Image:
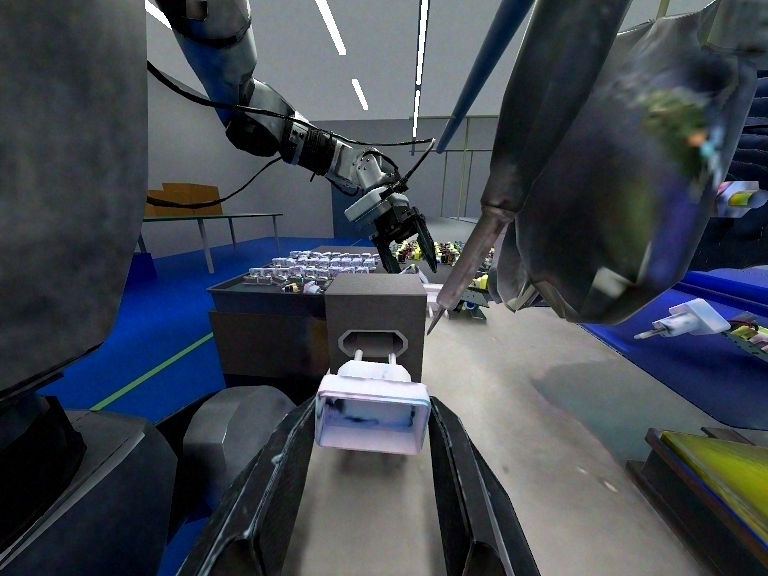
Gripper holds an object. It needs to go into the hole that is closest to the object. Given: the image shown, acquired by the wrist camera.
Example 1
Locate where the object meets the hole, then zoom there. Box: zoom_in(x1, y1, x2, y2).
zoom_in(310, 310, 480, 480)
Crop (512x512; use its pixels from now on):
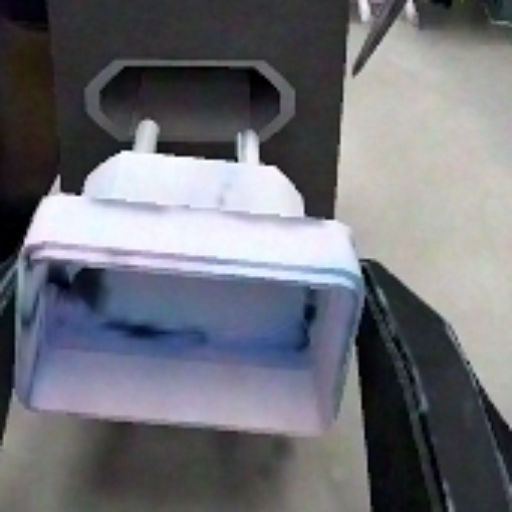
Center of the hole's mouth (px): (190, 101)
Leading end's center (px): (198, 128)
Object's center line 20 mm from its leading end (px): (193, 199)
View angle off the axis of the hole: 32°
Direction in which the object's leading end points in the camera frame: [0.00, -0.32, 0.95]
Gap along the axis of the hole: 9.4 mm
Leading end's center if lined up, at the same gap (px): (187, 128)
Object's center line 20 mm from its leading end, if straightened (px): (193, 199)
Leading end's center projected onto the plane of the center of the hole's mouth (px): (200, 102)
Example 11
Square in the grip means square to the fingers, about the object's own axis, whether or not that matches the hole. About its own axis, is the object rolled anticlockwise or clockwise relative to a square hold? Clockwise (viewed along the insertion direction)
Clockwise
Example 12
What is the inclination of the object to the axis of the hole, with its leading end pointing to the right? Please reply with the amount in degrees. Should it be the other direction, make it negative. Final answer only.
0
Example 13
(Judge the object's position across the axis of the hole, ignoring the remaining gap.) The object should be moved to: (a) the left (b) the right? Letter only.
a
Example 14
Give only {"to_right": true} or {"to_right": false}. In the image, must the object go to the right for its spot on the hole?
{"to_right": false}
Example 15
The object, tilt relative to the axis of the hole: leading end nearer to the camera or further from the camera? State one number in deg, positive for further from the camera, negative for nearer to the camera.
0
